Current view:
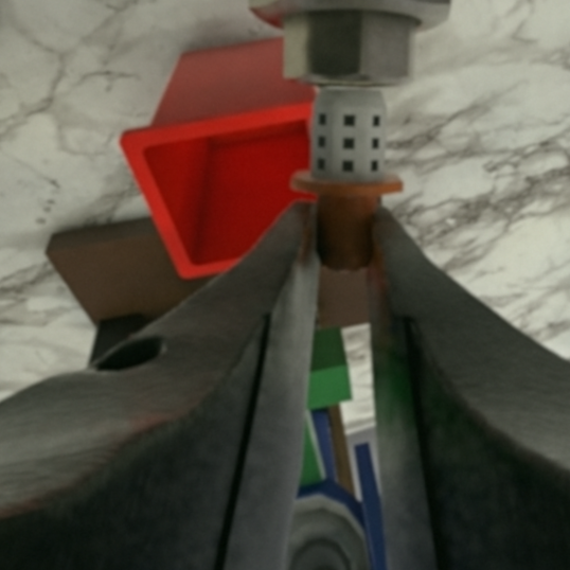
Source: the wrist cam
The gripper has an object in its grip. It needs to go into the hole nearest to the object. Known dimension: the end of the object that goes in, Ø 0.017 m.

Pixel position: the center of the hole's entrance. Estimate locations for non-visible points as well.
[349, 83]

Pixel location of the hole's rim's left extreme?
[304, 82]

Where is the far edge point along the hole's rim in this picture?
[349, 86]

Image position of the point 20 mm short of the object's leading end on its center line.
[347, 174]

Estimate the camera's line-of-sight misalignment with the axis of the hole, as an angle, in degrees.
86

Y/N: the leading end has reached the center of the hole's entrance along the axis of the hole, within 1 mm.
yes

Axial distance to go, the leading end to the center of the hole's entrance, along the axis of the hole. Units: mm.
0.6 mm

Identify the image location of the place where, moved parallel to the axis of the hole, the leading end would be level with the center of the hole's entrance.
[350, 86]

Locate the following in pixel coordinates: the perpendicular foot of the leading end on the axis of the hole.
[349, 86]

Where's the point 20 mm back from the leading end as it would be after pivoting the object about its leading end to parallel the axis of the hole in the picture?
[348, 174]

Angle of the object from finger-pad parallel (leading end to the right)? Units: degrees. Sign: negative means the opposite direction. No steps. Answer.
+1

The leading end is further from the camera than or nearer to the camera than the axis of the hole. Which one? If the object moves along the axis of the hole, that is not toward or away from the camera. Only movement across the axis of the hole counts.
further

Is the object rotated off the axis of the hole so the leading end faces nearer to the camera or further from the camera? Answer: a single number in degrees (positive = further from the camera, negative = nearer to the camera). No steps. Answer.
-1

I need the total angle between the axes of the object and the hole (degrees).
1
